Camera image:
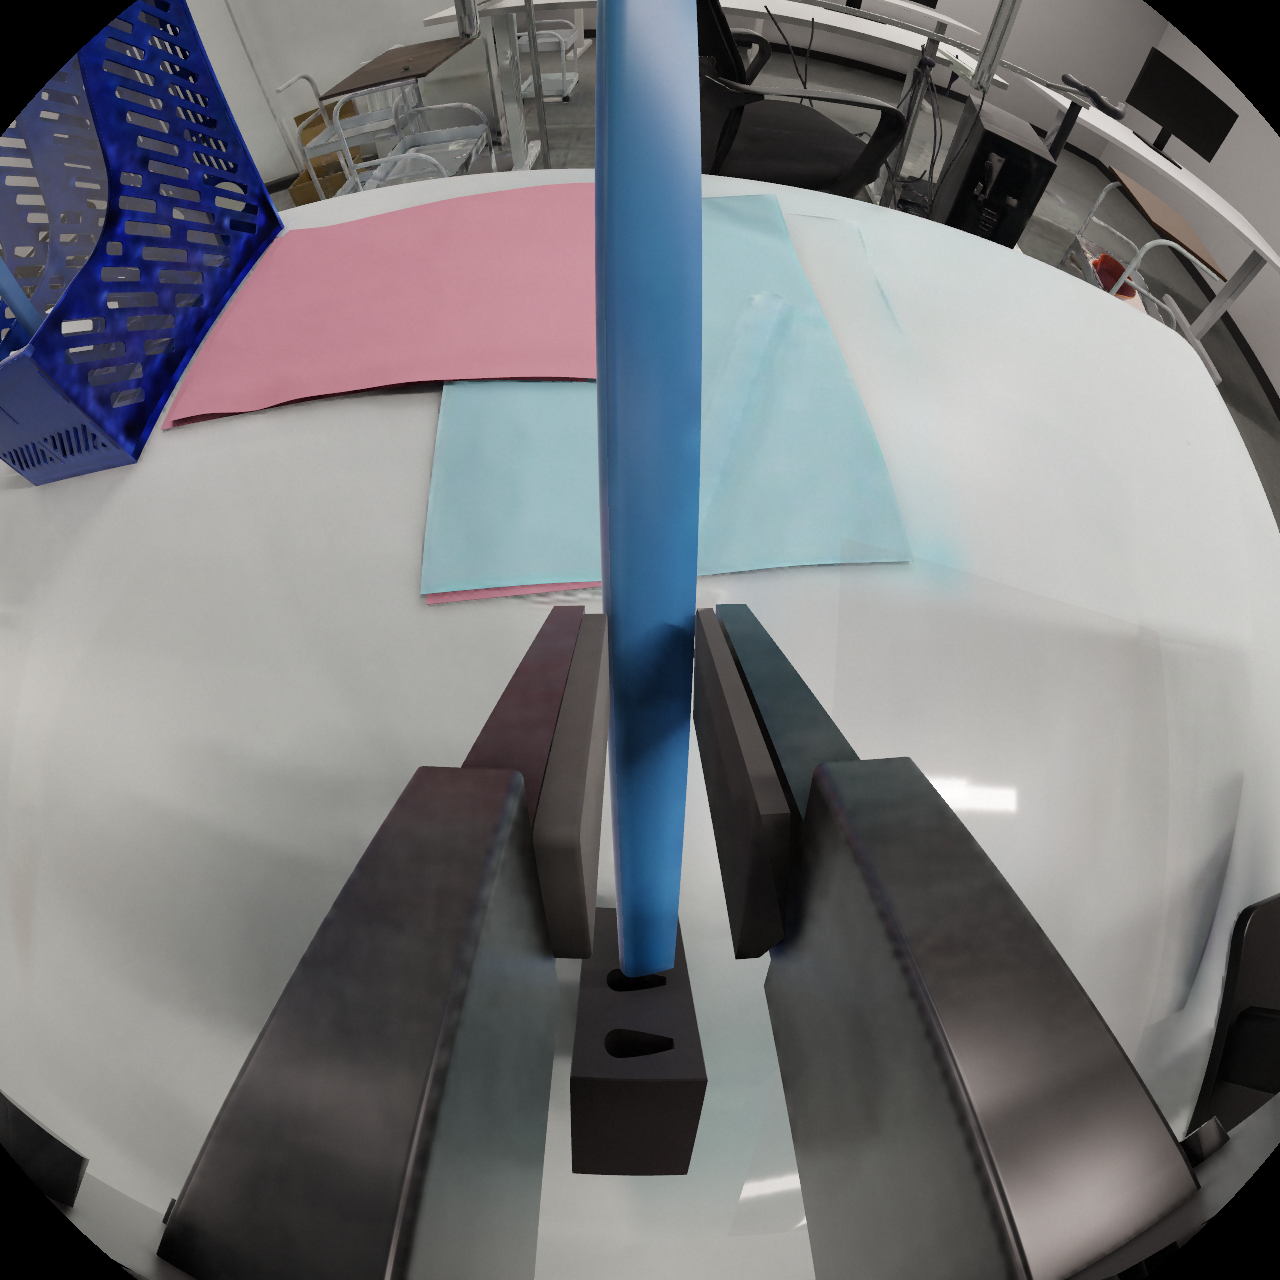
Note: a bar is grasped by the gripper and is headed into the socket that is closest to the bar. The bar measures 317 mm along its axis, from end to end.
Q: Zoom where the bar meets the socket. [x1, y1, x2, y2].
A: [540, 870, 750, 1080]
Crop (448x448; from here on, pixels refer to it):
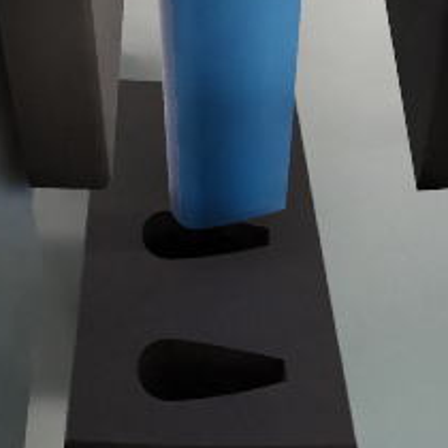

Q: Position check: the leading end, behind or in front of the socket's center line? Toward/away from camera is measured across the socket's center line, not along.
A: In front

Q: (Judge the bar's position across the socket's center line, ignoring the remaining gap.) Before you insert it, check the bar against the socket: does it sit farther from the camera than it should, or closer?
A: Closer

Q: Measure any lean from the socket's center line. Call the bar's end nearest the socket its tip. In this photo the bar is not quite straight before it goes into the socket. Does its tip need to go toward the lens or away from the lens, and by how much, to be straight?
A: Toward the lens, 22°

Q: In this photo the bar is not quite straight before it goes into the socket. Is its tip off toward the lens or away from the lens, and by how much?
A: Away from the lens, 22°

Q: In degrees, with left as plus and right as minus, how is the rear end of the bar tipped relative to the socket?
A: +2°

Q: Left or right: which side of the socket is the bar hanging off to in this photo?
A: right

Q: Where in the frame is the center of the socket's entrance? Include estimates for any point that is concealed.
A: (205, 235)

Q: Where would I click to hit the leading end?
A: (227, 200)

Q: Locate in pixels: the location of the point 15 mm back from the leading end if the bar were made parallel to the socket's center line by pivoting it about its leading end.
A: (236, 95)

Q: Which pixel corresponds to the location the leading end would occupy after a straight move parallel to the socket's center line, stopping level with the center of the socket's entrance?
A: (223, 244)
